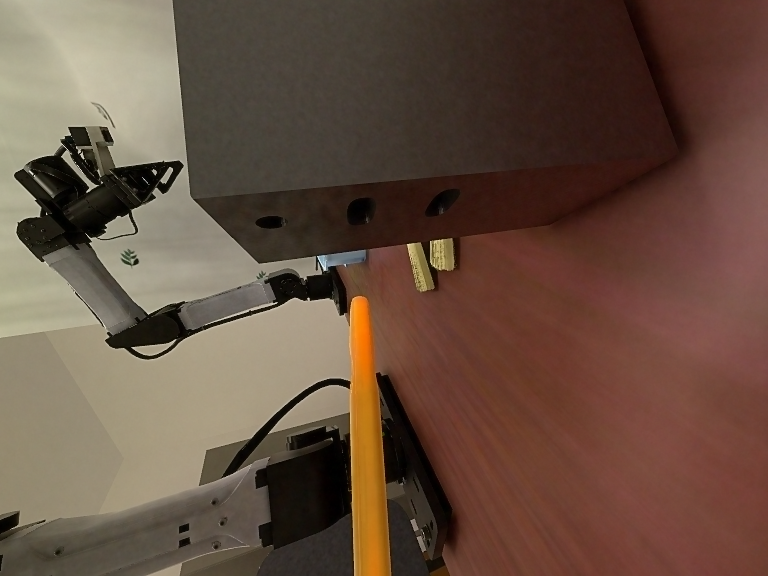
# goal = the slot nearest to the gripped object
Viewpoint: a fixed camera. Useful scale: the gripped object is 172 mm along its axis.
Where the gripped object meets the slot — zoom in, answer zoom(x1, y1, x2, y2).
zoom(190, 90, 640, 540)
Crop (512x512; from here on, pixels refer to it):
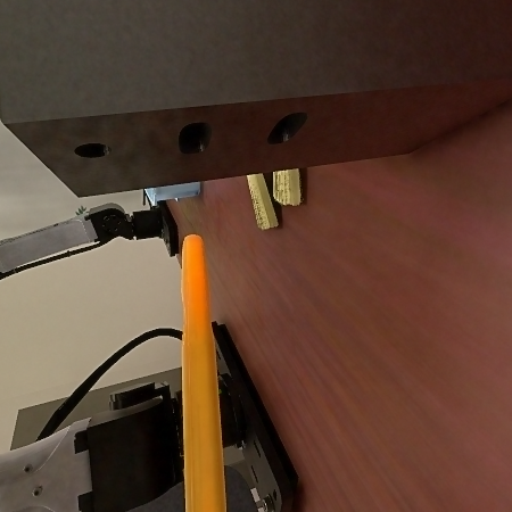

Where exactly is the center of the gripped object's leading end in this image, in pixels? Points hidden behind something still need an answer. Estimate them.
(192, 235)

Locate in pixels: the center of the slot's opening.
(194, 139)

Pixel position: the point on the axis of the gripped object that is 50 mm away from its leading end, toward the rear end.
(205, 506)

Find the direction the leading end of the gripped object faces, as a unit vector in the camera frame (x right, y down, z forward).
[-0.06, -0.98, 0.20]

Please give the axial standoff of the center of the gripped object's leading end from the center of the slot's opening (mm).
22.8 mm

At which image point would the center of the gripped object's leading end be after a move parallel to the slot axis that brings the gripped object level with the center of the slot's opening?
(175, 134)

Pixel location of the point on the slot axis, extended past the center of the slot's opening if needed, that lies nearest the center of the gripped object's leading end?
(212, 234)

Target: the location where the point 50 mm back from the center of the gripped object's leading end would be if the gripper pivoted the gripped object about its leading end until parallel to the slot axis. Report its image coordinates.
(237, 493)

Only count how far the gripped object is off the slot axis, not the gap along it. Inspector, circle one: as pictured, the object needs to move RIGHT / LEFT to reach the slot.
Right

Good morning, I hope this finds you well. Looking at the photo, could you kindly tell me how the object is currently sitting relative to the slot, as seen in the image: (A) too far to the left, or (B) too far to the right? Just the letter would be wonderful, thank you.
A

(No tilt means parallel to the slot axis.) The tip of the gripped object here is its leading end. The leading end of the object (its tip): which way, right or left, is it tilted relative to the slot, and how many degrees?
Right, 7°

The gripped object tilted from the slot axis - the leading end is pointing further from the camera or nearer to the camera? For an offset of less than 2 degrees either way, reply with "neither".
Further

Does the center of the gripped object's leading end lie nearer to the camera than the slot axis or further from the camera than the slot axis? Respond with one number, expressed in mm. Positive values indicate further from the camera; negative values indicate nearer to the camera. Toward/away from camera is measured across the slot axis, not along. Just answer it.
-4.5

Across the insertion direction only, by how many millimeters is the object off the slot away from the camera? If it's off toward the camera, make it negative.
-4.5 mm
